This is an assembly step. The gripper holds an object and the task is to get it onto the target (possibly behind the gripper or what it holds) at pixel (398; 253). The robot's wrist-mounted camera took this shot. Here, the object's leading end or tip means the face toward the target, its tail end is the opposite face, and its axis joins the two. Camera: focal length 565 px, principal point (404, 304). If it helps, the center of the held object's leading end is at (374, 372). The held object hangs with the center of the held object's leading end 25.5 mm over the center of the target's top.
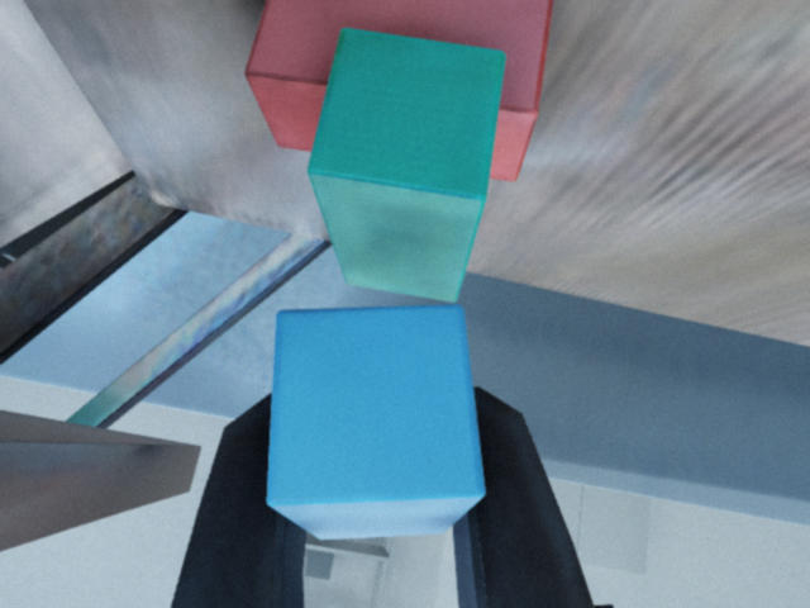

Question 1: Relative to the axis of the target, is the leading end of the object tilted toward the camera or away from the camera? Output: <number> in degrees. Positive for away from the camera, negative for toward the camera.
+12
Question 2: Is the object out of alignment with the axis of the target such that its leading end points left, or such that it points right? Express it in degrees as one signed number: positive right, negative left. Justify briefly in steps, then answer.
Leading end at (374, 372)
20 mm back along its center line: (377, 477)
If it were straight, that would be at (354, 477)
The difference has a component of 22.0 px right
At about 5.43 px/mm, that's 22.0 / 5.43 = 4.1 mm
Its tail end leans asin(4.1 / 20) = 12° that way, so its leading end points left
Final answer: -12
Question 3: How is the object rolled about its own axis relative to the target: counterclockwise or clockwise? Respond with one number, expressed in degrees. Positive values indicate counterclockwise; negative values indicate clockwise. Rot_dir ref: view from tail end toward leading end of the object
-1
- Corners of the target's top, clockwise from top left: (302, 168), (489, 198), (457, 305), (344, 286)
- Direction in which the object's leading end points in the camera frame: [-0.05, -0.89, 0.44]
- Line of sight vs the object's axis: 70 deg
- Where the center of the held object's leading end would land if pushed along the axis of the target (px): (397, 252)
